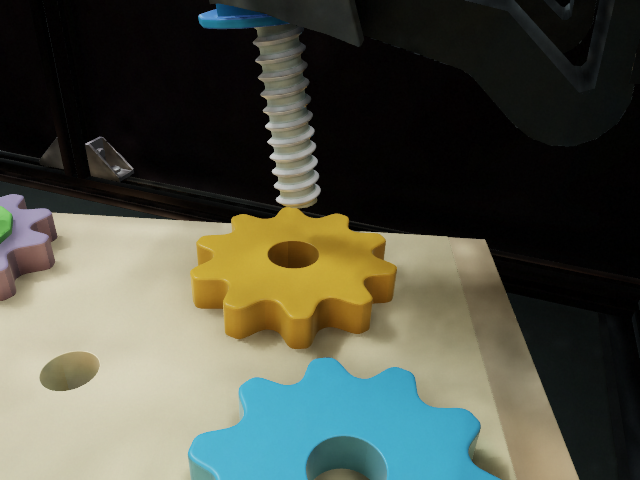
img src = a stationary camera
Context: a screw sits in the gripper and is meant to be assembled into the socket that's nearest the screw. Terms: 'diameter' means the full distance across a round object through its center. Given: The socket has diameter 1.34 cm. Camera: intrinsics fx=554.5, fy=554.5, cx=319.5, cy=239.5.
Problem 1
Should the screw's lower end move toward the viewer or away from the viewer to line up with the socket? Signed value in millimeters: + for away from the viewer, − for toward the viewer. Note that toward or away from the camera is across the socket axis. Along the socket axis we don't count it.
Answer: -8.5

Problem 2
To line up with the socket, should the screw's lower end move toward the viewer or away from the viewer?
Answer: toward

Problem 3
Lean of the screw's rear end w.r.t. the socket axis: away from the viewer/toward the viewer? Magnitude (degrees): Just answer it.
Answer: 3 deg away

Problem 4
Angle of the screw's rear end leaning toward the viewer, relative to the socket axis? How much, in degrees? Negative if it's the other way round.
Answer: -3

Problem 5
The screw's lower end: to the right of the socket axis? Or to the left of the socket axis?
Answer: right
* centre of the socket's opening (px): (293, 253)
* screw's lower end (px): (296, 202)
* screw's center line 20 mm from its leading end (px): (287, 129)
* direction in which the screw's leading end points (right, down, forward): [0.10, 0.88, 0.47]
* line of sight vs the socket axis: 58 deg
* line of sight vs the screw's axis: 66 deg
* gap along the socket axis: 11.0 mm
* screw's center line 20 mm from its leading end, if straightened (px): (298, 130)
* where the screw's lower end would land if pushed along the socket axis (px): (296, 237)
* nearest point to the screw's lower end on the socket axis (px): (294, 217)
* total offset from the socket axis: 8.5 mm
